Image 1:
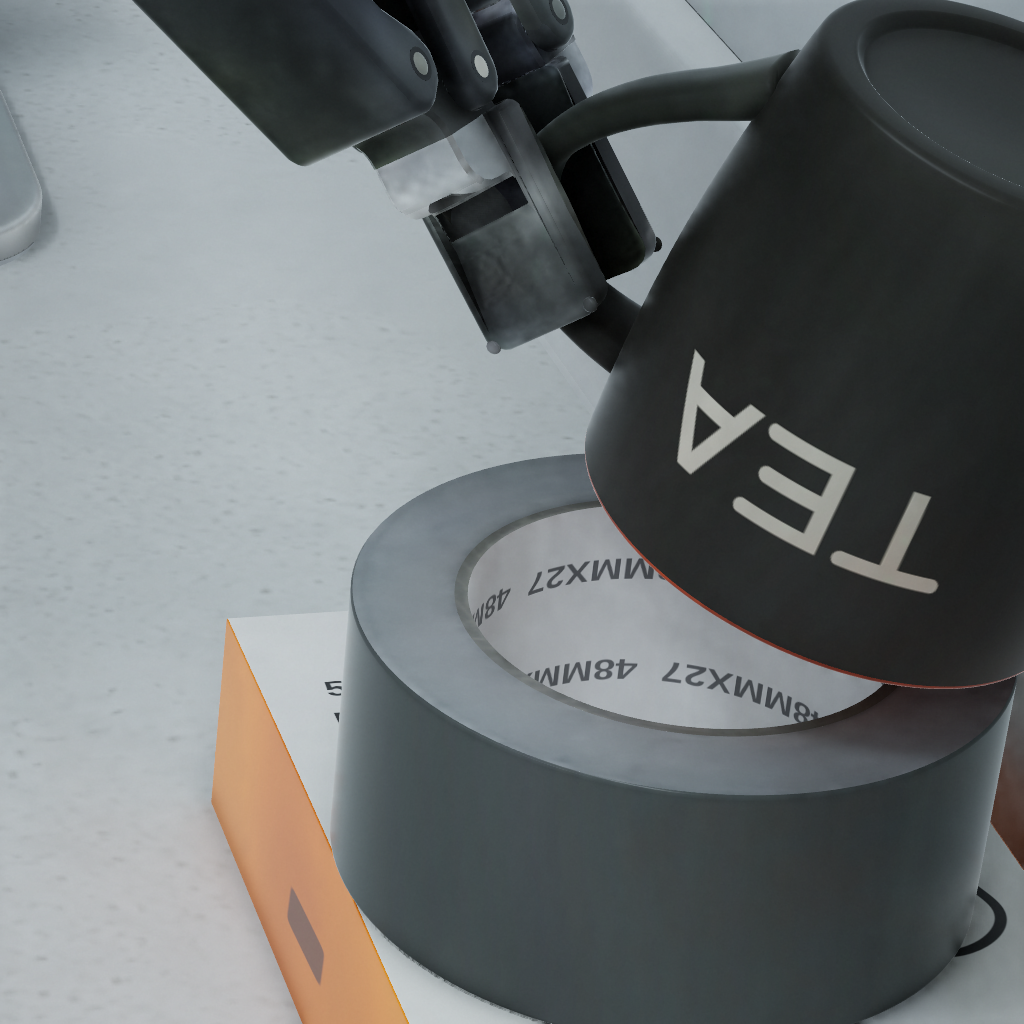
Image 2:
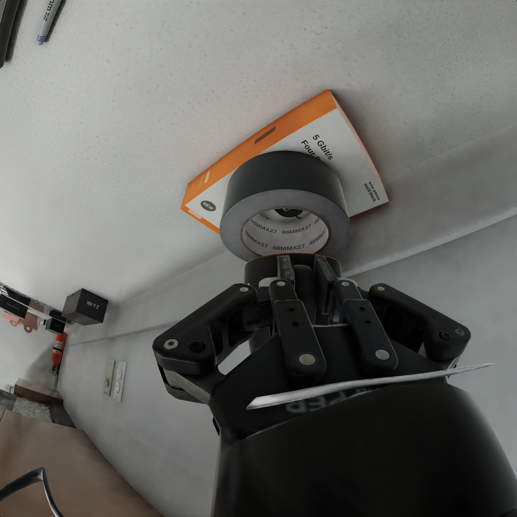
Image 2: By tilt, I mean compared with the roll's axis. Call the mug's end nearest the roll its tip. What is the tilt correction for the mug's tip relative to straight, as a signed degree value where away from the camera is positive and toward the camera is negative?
+14°
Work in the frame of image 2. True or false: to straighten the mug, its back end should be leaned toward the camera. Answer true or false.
true
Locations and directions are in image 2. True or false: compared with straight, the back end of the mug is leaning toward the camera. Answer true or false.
false
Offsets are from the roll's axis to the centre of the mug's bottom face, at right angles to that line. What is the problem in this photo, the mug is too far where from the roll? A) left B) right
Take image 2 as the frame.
B
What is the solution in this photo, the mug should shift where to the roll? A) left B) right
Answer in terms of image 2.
A
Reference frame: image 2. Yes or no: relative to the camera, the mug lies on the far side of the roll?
Yes
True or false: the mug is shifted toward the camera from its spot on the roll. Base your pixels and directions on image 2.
False
